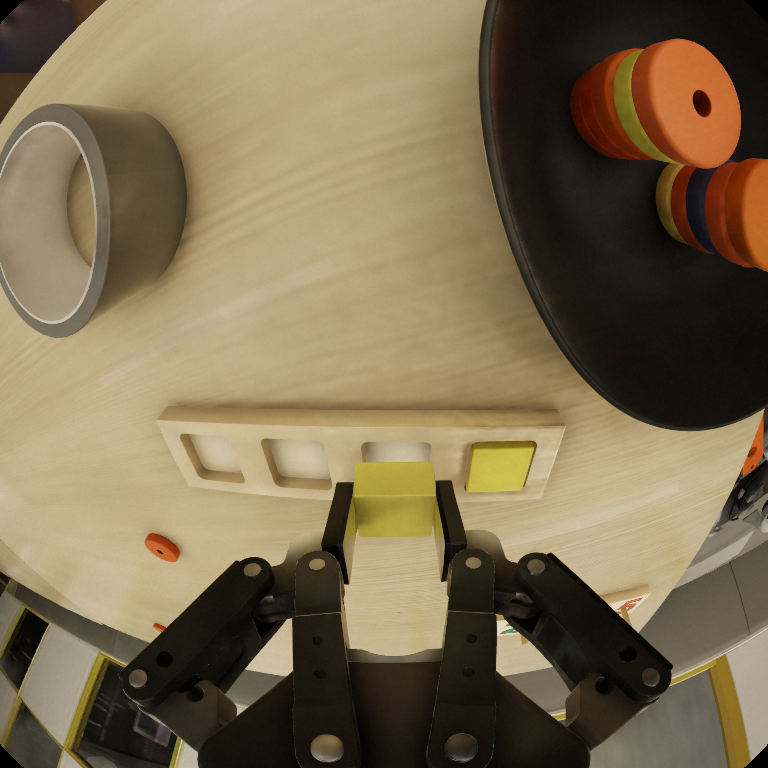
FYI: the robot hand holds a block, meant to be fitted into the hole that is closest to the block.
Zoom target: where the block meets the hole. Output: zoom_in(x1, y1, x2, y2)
zoom_in(270, 360, 500, 590)
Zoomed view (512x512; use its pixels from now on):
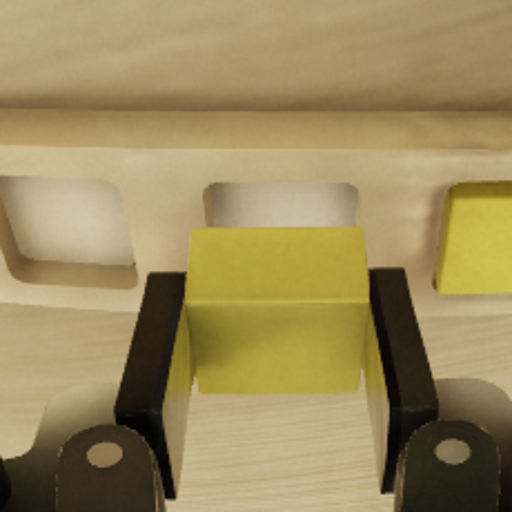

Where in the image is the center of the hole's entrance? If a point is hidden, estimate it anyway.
(282, 243)

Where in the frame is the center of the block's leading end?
(277, 277)

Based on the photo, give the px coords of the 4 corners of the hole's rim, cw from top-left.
(200, 181), (361, 182), (355, 296), (214, 294)

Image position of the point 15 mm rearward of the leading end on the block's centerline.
(278, 342)

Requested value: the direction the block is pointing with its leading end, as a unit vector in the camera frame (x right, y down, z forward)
[0.01, -0.59, 0.81]

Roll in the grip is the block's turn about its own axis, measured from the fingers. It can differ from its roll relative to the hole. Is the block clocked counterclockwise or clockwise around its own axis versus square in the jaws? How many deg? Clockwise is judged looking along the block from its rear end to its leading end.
Clockwise, 1 degree

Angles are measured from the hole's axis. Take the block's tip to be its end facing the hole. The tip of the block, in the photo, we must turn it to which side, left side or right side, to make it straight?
right

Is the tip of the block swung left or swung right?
It's swung left.

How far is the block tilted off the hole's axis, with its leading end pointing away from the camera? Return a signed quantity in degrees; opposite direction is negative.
-3

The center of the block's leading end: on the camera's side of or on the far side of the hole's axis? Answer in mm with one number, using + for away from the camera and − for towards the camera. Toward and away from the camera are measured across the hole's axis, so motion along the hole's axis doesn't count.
-14.5
